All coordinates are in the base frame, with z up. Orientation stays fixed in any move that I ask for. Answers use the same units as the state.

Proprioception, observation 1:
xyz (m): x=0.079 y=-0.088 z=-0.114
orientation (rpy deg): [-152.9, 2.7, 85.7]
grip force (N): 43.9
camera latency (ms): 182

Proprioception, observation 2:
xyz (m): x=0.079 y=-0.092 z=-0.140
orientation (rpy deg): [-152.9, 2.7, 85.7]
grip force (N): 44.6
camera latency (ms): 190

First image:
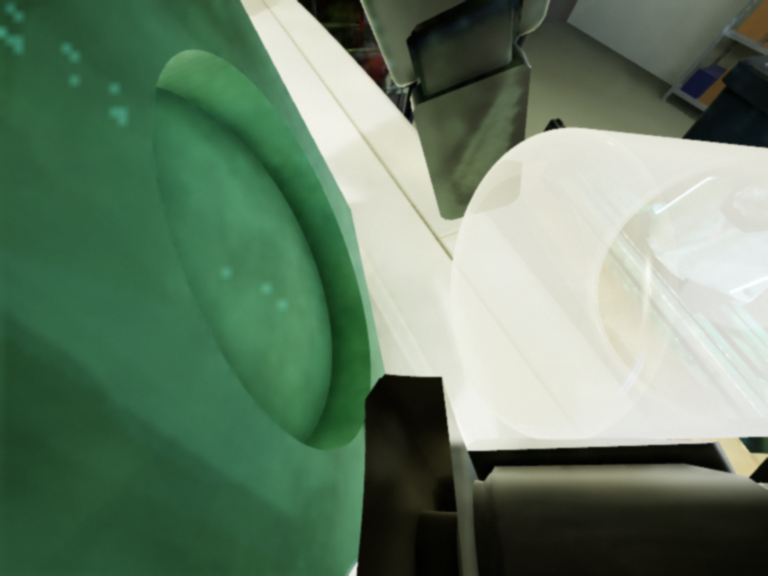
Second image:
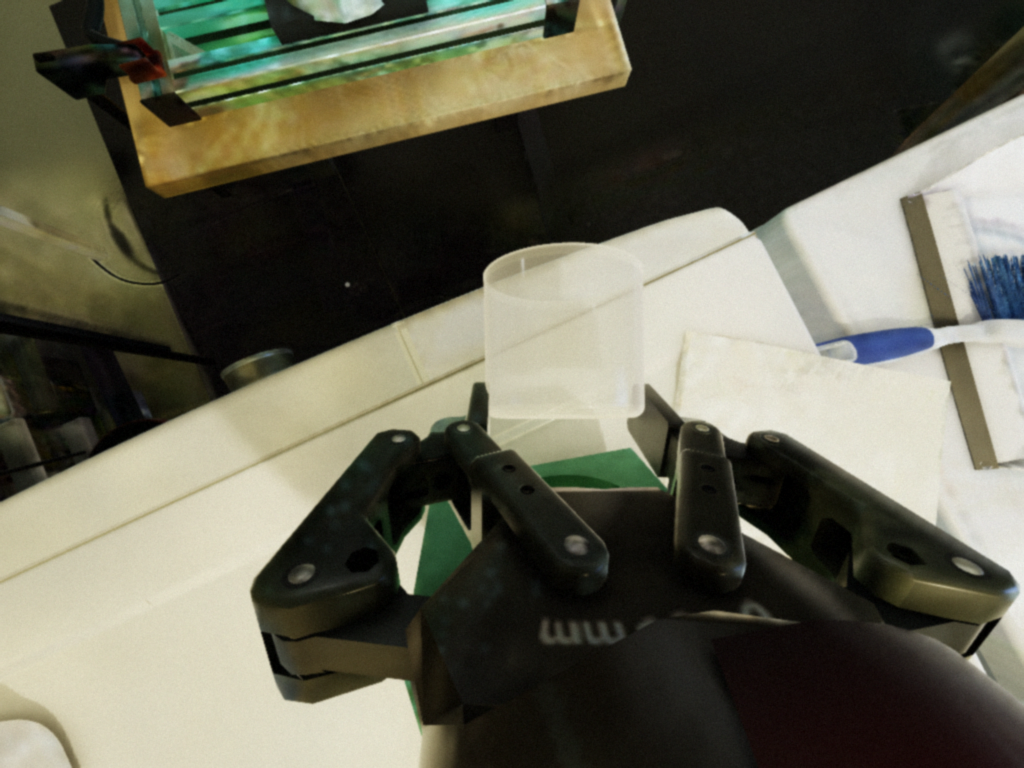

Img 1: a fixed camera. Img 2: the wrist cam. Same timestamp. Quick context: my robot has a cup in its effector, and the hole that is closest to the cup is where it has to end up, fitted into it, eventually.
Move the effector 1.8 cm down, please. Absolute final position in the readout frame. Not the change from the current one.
x=0.079 y=-0.092 z=-0.158
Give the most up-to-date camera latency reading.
190 ms
